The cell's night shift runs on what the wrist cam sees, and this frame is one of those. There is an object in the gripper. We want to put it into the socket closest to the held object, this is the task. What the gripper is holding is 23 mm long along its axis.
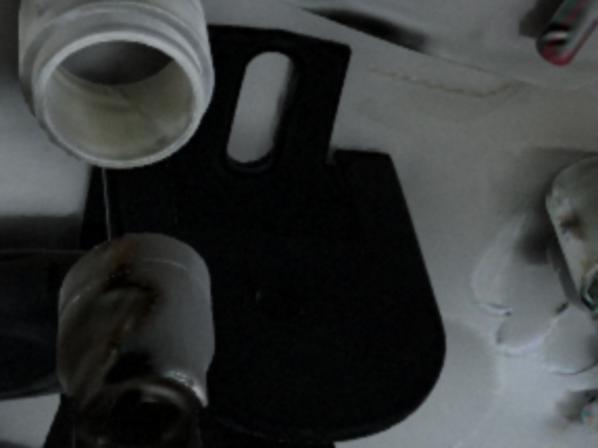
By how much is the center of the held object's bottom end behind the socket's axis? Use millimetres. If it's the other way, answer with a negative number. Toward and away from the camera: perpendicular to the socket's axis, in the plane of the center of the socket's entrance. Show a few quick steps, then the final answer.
Leading end at (133, 288), socket at (119, 103)
Gap along the axis ≈ 27.6 mm
Pushed straight in, it lands at (117, 158)
Its miss has a component of 53.8 px away from the viewer
Scale that way ≈ 5.65 px/mm
Offset = 53.8 / 5.65 = 9.5 mm
Answer: 9.5
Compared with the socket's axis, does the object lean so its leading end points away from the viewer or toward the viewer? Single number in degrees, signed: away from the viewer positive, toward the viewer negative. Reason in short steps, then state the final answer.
If it were straight, the object would be seen about 44° from end-on
It's seen about 41° from end-on
Its tail end leans 44 - 41 = 3° toward the viewer, so its leading end points away from the viewer
Answer: 3
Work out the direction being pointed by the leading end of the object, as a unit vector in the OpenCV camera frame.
[-0.05, -0.65, 0.76]
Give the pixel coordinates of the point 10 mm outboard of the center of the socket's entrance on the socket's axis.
(124, 147)
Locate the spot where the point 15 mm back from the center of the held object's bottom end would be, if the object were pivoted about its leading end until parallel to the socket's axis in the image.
(143, 372)
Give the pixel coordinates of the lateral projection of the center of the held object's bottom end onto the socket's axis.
(135, 232)
